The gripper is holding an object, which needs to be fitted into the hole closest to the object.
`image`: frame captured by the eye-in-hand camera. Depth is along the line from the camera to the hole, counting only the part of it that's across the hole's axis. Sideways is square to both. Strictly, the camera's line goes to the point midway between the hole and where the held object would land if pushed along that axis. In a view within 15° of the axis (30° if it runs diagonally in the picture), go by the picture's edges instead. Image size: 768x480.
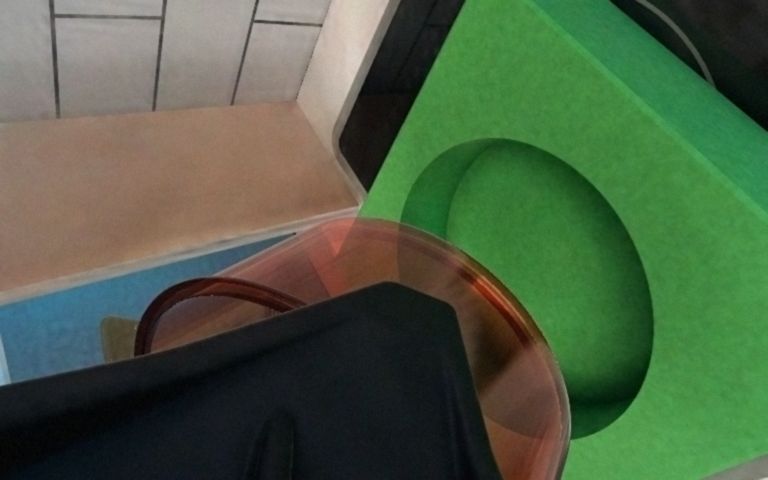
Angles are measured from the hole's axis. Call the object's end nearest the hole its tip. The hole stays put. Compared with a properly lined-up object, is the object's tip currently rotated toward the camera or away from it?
The tip is rotated 11° away from the camera.

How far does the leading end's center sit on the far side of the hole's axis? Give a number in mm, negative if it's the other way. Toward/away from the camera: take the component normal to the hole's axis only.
+5

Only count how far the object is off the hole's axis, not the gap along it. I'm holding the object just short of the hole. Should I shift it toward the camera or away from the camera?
I should shift it toward the camera.

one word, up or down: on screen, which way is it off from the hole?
down

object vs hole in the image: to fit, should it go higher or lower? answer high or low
high
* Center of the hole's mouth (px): (497, 292)
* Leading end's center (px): (399, 371)
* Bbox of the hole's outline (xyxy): [397, 137, 653, 440]
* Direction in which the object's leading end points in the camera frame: [0.53, -0.38, 0.76]
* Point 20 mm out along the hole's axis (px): (445, 315)
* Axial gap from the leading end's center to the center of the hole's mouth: 36 mm
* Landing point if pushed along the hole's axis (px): (497, 322)
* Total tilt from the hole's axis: 19 deg
